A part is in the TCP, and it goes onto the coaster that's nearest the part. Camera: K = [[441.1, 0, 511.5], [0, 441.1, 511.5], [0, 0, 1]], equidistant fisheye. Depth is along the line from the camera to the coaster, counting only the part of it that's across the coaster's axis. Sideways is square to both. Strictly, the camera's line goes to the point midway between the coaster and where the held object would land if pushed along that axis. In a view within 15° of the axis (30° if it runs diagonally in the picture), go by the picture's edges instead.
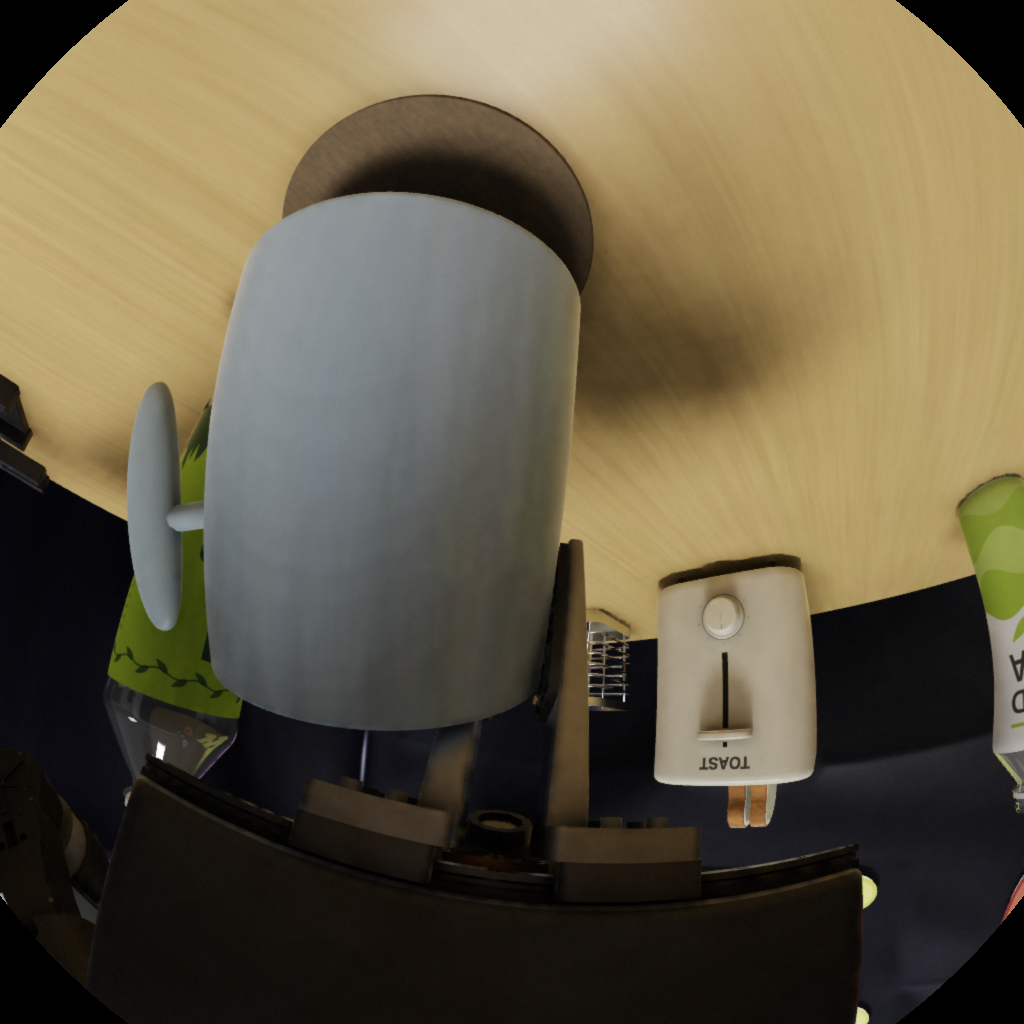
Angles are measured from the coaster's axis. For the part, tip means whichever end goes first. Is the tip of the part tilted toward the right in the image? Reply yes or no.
no
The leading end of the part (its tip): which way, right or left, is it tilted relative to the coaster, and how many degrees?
Left, 13°
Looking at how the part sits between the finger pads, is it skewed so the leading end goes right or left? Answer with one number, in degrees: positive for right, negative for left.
-3
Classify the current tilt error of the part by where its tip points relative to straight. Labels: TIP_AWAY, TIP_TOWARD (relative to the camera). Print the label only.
TIP_TOWARD
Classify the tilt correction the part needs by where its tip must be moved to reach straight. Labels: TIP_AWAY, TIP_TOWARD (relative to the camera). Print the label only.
TIP_AWAY
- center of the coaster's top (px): [427, 251]
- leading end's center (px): [409, 305]
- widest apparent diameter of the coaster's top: 314 px
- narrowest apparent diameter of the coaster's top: 264 px
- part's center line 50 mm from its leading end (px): [384, 489]
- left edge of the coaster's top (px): [282, 198]
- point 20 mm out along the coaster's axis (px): [410, 284]
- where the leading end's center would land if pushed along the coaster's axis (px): [433, 254]
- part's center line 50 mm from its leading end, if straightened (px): [349, 456]
